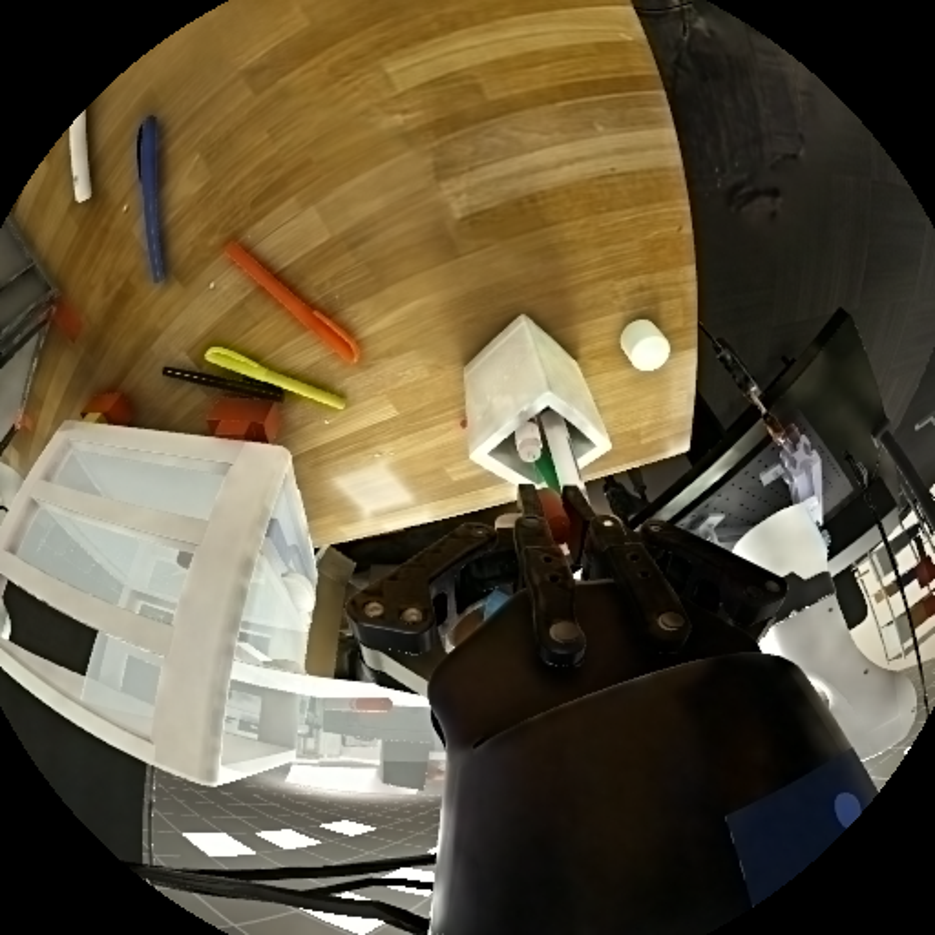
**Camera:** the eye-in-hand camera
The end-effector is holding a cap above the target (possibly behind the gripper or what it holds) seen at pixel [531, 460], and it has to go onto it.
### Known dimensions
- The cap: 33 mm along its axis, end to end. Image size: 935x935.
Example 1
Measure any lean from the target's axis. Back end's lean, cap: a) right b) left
a

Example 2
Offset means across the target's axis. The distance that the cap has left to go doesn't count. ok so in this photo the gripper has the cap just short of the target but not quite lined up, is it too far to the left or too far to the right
too far to the right

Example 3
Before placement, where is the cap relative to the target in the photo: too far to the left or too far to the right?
It's too far to the right.

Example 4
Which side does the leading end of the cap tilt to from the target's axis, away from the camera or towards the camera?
Away

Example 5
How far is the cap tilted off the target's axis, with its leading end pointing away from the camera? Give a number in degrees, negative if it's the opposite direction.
33

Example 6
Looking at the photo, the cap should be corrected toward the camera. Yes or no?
Yes

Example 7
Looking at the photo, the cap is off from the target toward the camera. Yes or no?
No

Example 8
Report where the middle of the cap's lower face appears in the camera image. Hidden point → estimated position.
(544, 502)

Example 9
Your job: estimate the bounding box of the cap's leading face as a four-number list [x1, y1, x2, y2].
[529, 487, 560, 516]

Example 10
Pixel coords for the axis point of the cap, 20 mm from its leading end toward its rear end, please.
(551, 518)

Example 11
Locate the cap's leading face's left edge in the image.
(529, 505)

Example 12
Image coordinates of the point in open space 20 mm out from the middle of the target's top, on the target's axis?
(537, 489)

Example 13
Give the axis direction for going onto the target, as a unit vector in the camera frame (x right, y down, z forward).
[-0.03, -0.76, 0.65]

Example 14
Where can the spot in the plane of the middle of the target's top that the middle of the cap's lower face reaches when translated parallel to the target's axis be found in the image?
(536, 462)
